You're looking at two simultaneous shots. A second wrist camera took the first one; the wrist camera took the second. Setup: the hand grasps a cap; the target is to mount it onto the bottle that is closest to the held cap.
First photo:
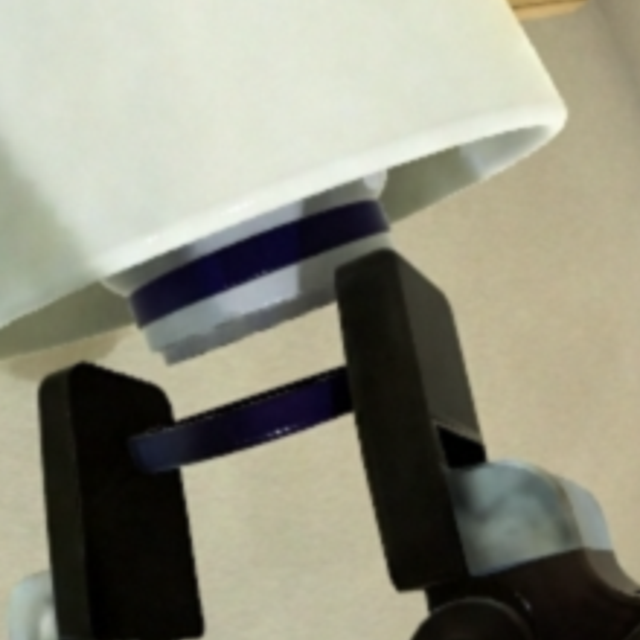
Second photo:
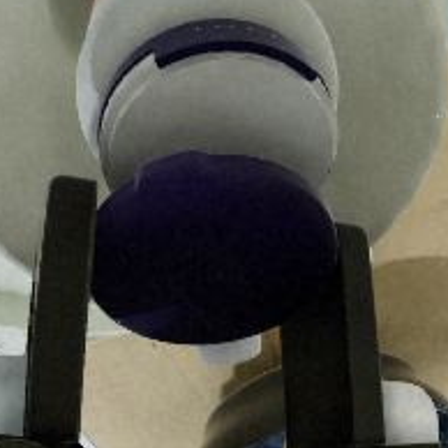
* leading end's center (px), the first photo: (270, 392)
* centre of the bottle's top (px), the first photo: (282, 323)
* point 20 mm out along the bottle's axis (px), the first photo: (335, 452)
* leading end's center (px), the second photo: (209, 249)
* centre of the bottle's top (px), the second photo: (223, 162)
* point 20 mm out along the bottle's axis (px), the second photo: (242, 252)
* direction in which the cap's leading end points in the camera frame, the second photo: [-0.16, -0.61, 0.78]
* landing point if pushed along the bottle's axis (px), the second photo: (204, 216)
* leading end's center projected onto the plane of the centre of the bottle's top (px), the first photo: (248, 336)
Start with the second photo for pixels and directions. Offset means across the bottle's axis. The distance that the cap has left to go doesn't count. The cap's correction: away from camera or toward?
Toward the camera.
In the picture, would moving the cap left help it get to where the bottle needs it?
No
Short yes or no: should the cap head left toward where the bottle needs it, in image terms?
No
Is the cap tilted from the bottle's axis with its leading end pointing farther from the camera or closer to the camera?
closer
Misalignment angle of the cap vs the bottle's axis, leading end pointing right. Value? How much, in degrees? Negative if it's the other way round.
0
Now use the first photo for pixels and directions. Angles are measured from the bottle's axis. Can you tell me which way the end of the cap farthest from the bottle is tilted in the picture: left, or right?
Left
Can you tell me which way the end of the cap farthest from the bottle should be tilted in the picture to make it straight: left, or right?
Right
